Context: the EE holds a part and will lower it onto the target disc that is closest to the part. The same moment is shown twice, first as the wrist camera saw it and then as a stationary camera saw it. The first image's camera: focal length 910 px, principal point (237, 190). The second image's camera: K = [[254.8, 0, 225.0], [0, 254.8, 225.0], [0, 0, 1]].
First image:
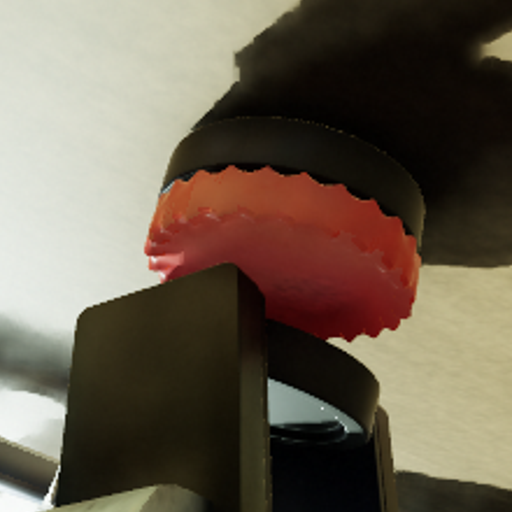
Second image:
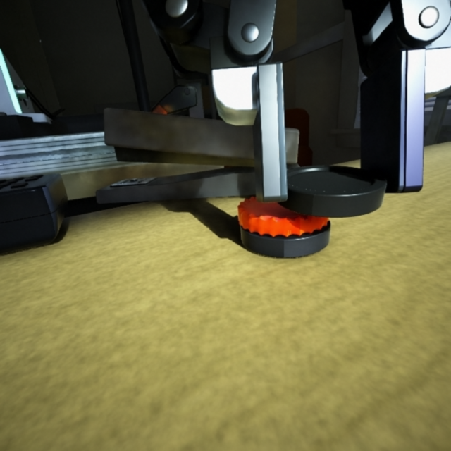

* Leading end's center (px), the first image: (258, 356)
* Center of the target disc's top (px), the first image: (275, 286)
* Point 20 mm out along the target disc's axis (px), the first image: (236, 456)
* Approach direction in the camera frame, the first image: [0.23, -0.84, 0.50]
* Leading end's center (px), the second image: (324, 197)
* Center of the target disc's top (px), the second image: (281, 202)
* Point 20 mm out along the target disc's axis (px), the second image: (281, 144)
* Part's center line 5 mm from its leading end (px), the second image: (326, 182)
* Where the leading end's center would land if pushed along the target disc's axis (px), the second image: (324, 207)
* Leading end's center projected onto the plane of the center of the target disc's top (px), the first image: (263, 332)

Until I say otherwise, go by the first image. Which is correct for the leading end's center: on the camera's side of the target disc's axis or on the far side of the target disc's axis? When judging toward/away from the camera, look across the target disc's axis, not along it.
Far side

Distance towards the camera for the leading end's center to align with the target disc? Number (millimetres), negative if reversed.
14.8

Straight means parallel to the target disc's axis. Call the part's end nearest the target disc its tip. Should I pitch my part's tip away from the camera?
Yes.

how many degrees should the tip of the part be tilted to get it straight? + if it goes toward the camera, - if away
-4°

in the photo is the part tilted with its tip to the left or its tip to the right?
right

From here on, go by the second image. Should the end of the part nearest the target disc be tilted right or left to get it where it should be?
right

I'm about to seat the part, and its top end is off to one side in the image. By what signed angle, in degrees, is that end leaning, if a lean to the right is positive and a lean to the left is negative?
2°

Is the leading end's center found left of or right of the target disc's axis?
Right

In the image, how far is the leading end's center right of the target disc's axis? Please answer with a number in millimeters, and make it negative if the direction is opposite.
14.0
